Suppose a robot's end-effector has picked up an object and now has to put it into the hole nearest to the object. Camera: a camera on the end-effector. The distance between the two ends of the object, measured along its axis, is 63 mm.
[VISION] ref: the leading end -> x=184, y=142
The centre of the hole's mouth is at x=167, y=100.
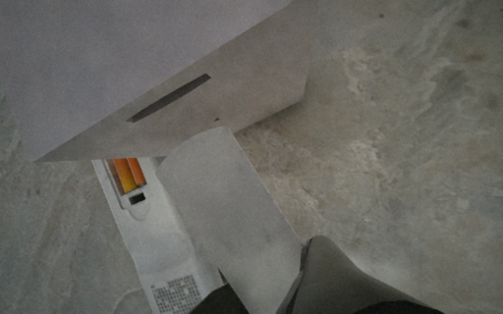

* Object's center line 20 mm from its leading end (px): x=224, y=204
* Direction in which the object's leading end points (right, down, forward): [-0.54, -0.84, -0.06]
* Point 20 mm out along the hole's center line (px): x=195, y=170
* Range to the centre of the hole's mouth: 5.5 cm
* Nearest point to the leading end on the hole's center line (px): x=183, y=141
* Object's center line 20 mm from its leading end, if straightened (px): x=212, y=212
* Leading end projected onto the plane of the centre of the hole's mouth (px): x=168, y=103
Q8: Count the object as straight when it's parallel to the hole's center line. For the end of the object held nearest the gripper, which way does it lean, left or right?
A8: right
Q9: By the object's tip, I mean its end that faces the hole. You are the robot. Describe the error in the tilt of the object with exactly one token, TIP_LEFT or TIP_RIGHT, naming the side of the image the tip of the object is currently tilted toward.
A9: TIP_LEFT
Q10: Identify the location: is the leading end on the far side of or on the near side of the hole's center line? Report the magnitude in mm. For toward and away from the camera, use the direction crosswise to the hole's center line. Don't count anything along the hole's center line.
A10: 1.7 mm to the far side
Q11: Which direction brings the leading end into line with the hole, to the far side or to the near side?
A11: Near side
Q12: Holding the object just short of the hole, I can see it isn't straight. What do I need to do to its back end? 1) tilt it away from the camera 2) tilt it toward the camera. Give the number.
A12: 2
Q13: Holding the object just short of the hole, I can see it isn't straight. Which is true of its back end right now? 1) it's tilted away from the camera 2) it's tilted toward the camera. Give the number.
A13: 1
